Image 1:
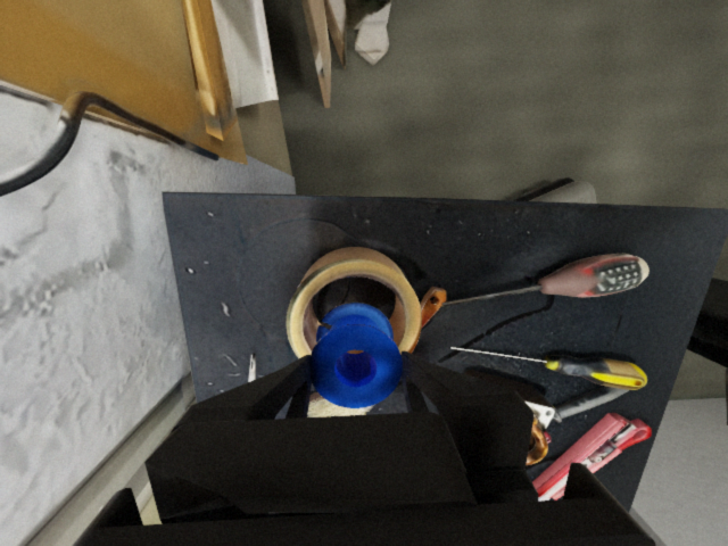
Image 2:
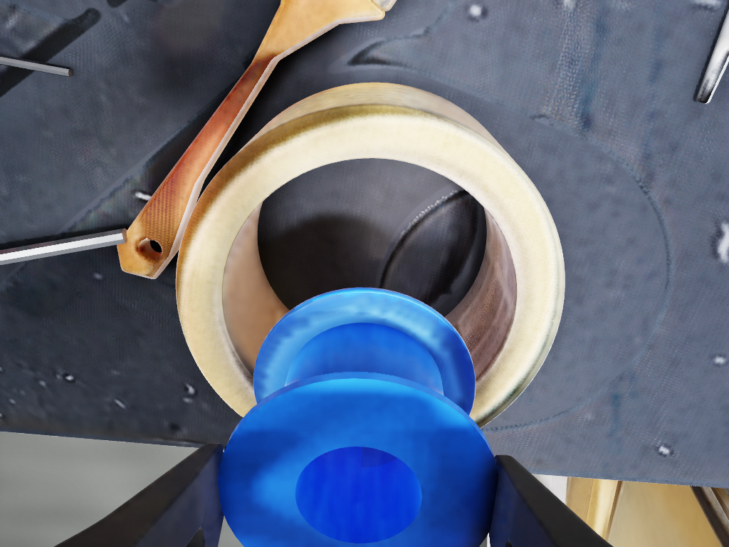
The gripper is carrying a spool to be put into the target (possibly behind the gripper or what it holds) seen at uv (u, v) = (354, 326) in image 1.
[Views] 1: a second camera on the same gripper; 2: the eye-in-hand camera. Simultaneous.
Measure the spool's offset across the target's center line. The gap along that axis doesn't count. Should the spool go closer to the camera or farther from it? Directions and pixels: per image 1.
Farther

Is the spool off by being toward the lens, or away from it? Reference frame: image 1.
Toward the lens, 6.2 mm.

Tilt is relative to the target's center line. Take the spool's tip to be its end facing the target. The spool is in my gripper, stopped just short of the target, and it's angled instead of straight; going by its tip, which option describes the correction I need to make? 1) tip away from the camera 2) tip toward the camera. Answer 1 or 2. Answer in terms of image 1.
2
